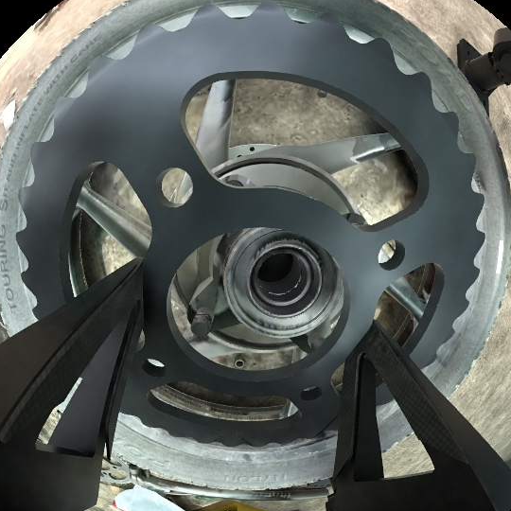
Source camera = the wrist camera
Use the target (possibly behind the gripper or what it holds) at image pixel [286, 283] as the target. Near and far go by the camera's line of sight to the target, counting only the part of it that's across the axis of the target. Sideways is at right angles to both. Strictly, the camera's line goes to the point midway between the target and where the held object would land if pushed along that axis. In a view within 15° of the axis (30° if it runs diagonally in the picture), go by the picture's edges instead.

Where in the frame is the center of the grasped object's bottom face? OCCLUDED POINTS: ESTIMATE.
(258, 310)

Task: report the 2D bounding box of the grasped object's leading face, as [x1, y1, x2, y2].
[23, 12, 477, 440]

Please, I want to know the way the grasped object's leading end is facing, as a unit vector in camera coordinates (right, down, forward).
[-0.09, -0.47, 0.88]

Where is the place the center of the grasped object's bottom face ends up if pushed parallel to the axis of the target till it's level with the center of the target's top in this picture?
(254, 288)

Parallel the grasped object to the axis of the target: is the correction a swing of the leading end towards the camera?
no

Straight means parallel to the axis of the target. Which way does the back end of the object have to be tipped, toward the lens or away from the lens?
Toward the lens

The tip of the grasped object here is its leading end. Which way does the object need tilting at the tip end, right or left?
Left

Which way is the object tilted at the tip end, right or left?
Right
